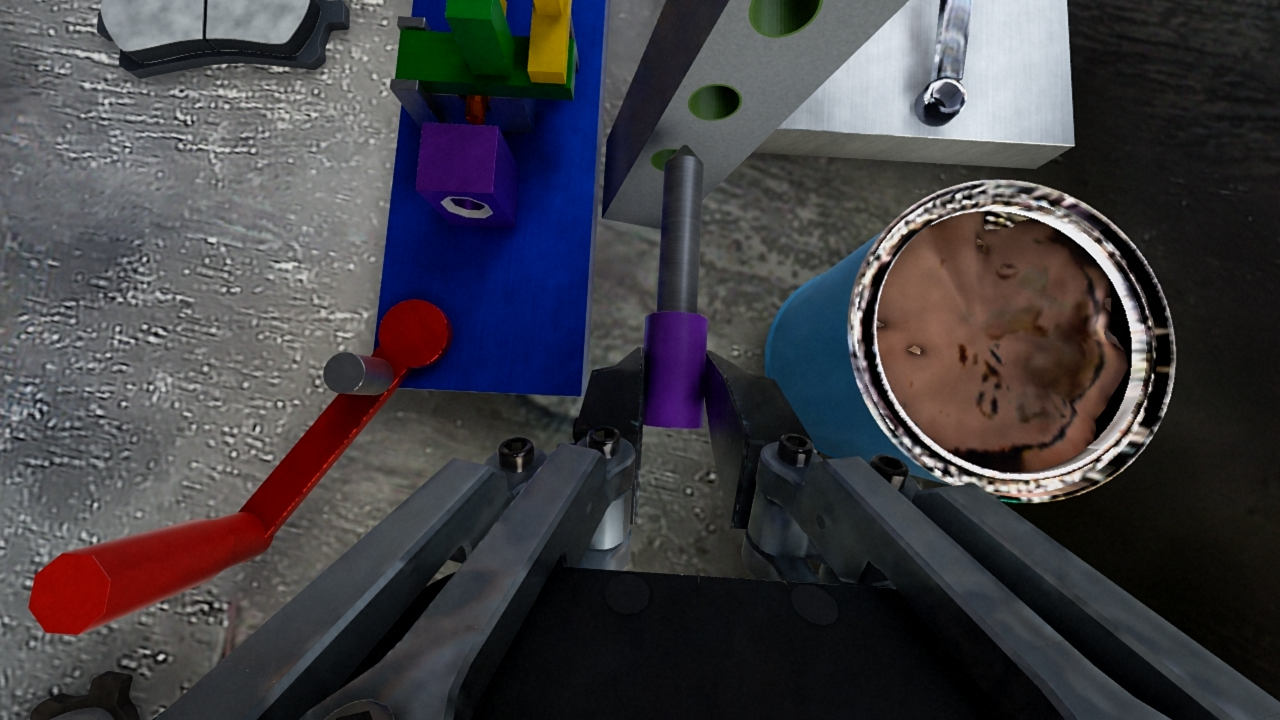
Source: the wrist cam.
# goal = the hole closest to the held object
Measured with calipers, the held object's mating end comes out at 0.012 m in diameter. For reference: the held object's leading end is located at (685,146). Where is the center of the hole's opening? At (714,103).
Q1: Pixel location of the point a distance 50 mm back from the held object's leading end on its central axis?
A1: (676,307)

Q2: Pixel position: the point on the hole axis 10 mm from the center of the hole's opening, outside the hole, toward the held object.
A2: (713,134)

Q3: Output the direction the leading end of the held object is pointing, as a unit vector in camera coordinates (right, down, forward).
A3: [0.06, -0.99, 0.09]

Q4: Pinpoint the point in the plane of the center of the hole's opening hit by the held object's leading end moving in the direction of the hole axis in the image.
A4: (686,112)

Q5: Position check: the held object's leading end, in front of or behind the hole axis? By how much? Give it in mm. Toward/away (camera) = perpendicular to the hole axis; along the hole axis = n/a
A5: behind, 3.6 mm

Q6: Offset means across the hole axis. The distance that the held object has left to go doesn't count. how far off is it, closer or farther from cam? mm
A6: farther, 3.6 mm

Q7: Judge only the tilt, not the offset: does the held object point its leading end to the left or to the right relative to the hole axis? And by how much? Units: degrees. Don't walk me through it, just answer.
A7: 0 degrees

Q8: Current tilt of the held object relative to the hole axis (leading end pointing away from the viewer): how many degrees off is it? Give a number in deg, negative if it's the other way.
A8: -1
